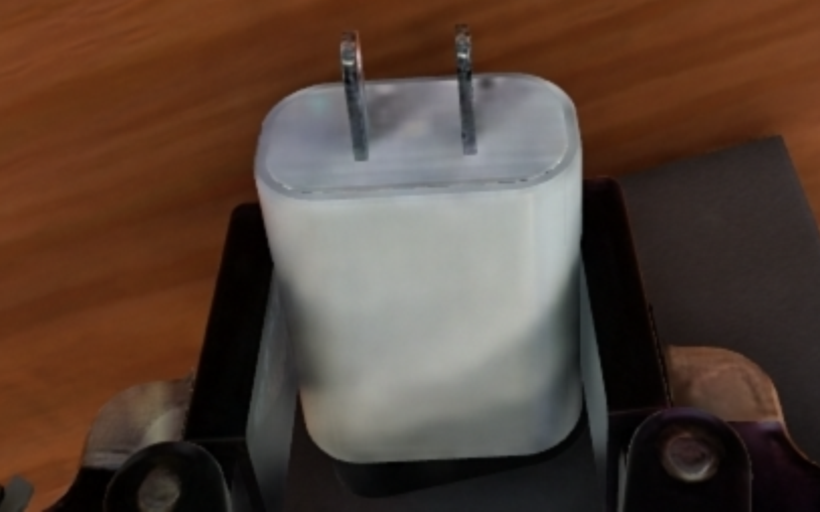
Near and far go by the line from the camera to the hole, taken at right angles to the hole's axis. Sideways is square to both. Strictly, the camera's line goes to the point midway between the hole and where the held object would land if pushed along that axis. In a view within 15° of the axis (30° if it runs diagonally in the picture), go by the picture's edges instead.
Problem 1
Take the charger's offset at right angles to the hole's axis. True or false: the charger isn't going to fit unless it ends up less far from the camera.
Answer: False
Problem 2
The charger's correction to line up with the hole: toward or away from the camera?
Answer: Away
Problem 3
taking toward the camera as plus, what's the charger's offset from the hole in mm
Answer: +2.7 mm
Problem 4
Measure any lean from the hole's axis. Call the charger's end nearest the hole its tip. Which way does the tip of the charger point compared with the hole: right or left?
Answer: Left
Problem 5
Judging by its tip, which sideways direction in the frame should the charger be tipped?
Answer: Right
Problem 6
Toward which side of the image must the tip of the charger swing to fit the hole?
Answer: Right
